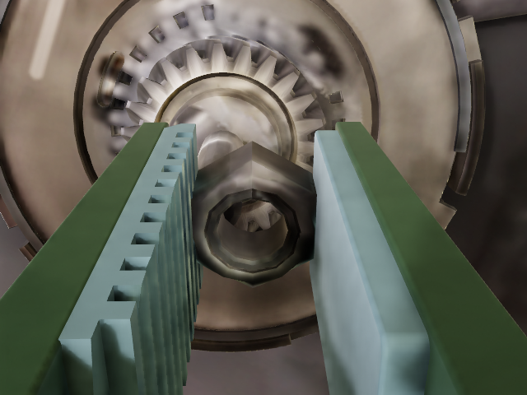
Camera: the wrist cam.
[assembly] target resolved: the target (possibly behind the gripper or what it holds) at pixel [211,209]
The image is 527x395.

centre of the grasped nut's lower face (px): [252, 204]
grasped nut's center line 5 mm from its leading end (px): [252, 220]
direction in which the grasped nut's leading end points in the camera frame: [-0.01, -0.44, 0.90]
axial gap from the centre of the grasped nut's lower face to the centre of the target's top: 3.0 mm
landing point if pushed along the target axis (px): [252, 197]
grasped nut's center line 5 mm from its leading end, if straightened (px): [252, 216]

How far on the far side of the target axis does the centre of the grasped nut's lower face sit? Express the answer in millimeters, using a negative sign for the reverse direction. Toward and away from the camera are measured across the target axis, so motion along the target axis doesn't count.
-2.5

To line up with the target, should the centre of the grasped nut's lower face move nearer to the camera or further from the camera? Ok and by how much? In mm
further, 2.5 mm

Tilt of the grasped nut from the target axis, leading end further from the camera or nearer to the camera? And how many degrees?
nearer, 7°
